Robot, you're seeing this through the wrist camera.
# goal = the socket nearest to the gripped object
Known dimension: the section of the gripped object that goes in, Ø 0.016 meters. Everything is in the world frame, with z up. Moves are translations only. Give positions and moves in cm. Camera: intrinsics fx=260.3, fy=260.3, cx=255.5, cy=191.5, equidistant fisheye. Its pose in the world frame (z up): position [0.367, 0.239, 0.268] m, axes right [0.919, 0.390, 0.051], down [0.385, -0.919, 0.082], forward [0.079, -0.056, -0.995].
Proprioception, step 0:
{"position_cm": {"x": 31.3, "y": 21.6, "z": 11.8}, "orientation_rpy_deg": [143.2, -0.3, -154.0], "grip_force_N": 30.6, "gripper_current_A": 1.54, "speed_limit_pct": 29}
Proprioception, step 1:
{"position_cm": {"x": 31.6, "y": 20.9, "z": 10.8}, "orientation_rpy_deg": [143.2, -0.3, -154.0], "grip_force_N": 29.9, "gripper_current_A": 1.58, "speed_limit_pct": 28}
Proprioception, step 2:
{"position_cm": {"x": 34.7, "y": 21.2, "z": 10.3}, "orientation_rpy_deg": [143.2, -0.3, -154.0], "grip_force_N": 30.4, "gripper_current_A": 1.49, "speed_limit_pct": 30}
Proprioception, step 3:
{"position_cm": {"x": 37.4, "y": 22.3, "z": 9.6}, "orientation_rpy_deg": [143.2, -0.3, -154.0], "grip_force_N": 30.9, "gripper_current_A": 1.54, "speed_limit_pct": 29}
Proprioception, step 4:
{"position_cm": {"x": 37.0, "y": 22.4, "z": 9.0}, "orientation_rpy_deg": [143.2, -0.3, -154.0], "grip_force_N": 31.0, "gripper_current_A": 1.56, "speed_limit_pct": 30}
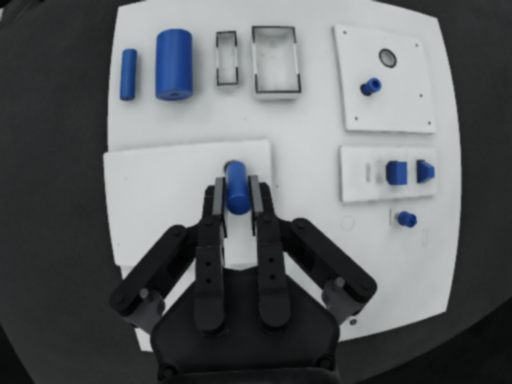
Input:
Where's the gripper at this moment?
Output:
{"x": 37.0, "y": 22.4, "z": 9.0}
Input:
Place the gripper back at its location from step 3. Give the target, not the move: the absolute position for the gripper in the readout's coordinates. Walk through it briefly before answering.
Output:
Now at {"x": 37.0, "y": 22.4, "z": 9.0}
Move by {"x": 0.4, "y": -0.1, "z": 0.6}
x: 37.0 + 0.4 = 37.4
y: 22.4 - 0.1 = 22.3
z: 9.0 + 0.6 = 9.6
Answer: {"x": 37.4, "y": 22.3, "z": 9.6}
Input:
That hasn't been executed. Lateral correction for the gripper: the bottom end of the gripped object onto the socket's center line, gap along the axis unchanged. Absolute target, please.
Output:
{"x": 36.7, "y": 22.3, "z": 9.0}
